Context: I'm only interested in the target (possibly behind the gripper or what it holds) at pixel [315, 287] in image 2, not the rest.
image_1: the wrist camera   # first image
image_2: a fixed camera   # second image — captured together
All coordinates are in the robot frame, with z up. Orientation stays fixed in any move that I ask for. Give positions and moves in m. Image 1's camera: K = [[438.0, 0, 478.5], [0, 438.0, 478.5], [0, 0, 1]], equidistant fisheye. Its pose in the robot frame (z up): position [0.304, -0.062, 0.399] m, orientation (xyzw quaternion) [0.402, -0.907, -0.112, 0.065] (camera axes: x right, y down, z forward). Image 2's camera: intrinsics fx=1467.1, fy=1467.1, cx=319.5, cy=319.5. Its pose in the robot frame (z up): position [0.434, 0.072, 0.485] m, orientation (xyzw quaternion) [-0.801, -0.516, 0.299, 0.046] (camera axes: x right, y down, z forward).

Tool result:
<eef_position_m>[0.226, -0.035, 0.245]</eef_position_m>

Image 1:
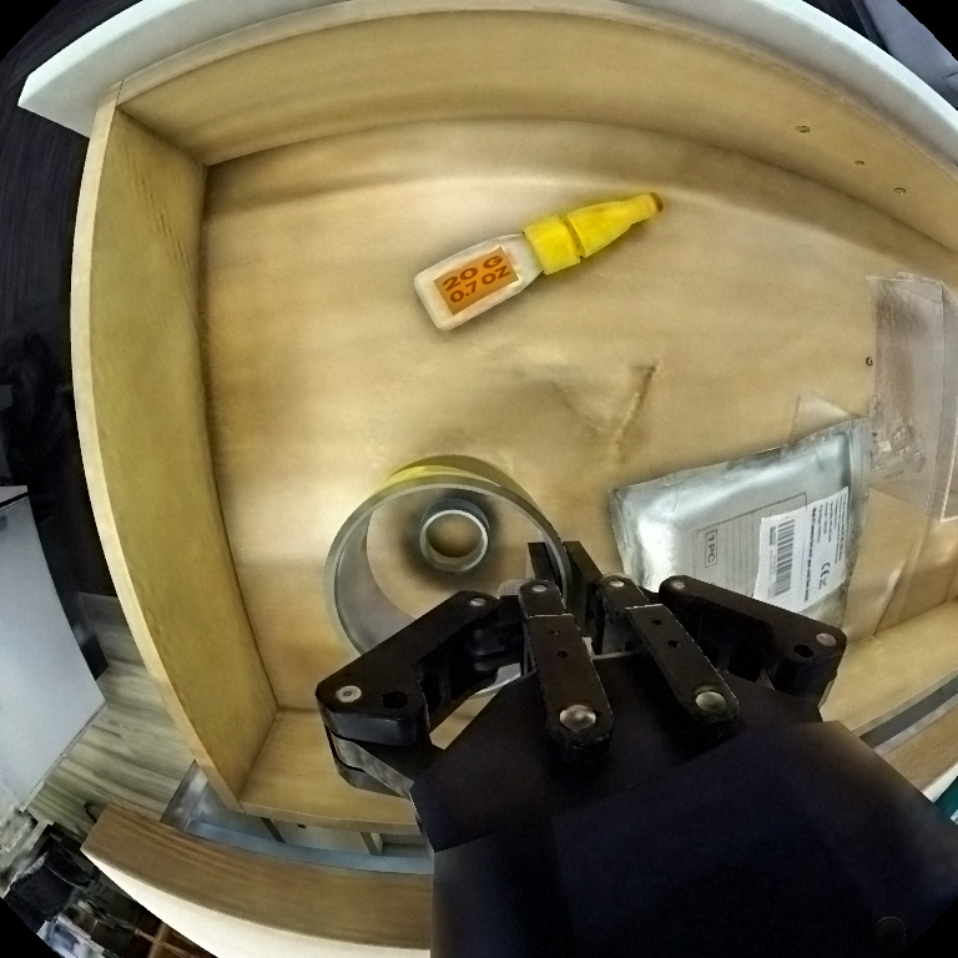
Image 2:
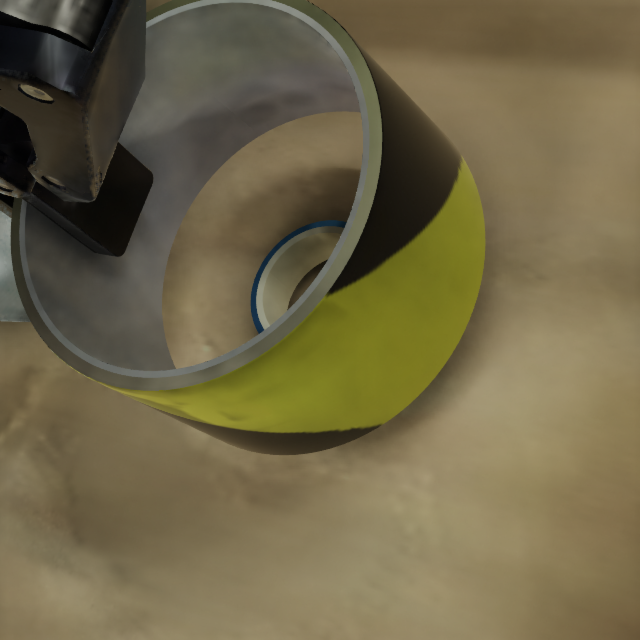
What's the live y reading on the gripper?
-0.035 m
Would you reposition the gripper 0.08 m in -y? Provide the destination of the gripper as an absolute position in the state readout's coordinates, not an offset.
[0.226, -0.115, 0.245]
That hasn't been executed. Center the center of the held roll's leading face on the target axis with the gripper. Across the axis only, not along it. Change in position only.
[0.001, -0.001, 0.000]
